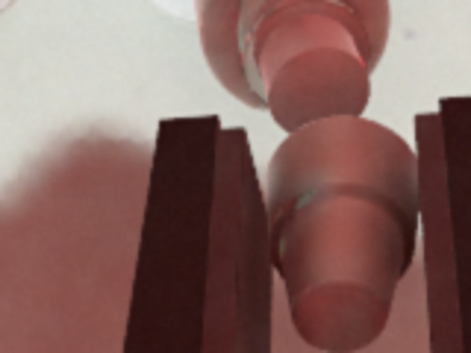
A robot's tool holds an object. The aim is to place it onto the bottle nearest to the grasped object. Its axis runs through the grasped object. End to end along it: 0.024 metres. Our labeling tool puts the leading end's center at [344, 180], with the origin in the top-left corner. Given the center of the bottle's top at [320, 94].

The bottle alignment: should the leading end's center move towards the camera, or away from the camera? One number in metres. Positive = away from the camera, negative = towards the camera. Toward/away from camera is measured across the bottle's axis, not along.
-0.0029
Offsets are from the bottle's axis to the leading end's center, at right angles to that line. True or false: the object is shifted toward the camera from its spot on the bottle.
False
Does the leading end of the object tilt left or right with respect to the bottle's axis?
Right
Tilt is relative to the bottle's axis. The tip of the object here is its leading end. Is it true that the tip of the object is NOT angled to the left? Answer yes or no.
yes
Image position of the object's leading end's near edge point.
[323, 115]
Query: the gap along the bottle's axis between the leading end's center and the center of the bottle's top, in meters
0.0163
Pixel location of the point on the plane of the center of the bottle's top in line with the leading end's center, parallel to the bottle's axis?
[322, 112]
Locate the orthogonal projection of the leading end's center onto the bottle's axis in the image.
[341, 161]
